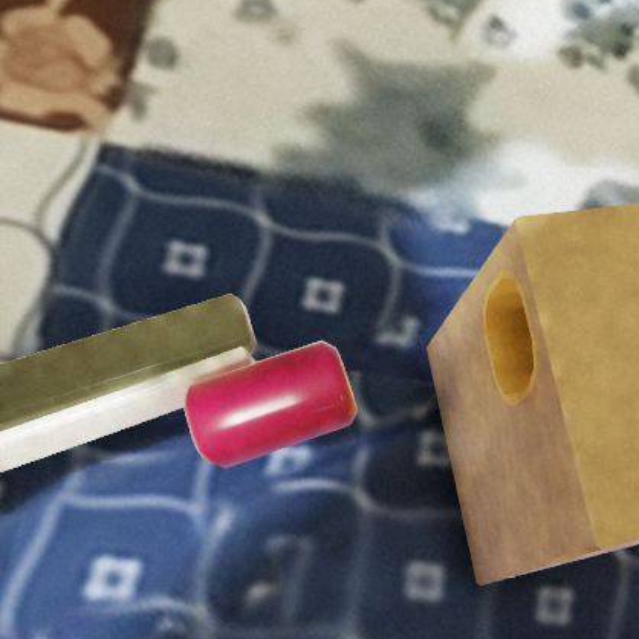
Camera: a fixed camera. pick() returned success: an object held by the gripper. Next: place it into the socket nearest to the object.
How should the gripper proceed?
Tilt the object's rear end 9° toward the top of the picture and 11° nearer to the camera, pivoting on its leading end. Shift the object 2.1 mm toward the top of the picture. Then slide it straight in.
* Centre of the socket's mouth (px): [508, 338]
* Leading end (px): [347, 380]
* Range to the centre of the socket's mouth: 14.7 cm
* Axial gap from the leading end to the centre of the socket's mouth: 24.3 mm
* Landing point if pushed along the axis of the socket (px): [514, 352]
